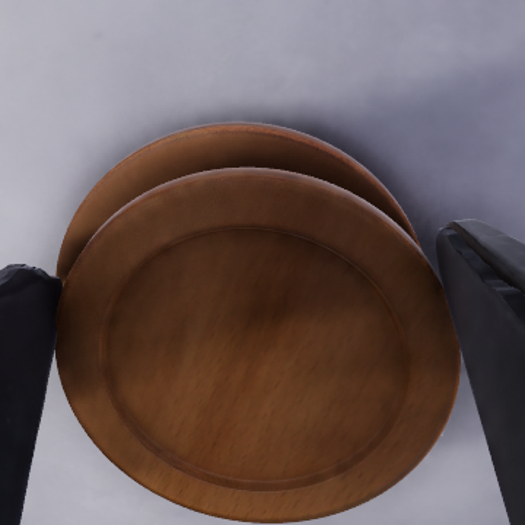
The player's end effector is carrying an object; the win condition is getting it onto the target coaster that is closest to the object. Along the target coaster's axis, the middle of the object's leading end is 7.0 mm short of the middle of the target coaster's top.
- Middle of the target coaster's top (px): (236, 314)
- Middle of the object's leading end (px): (252, 352)
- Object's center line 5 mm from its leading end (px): (250, 363)
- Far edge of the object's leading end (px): (226, 499)
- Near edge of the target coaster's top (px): (265, 128)
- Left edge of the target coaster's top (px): (52, 282)
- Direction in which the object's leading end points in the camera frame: [0.13, -0.39, 0.91]
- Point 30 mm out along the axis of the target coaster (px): (222, 383)
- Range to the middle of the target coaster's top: 16.8 cm
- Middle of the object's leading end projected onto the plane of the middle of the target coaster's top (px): (254, 337)

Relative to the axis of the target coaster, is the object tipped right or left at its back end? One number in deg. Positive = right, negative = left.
+1

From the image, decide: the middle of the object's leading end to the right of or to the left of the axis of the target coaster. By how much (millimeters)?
Right, 5 mm

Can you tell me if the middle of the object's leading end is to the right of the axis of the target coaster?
Yes

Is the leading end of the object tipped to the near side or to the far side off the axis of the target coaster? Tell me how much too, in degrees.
Near side, 2°

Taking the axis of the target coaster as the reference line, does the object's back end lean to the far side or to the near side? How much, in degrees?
Far side, 2°

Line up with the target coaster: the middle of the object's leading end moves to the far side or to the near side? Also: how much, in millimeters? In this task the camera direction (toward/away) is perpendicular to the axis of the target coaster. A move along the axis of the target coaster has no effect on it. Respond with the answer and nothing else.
Near side, 5 mm

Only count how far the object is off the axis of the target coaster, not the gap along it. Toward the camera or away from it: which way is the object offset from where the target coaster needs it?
Away
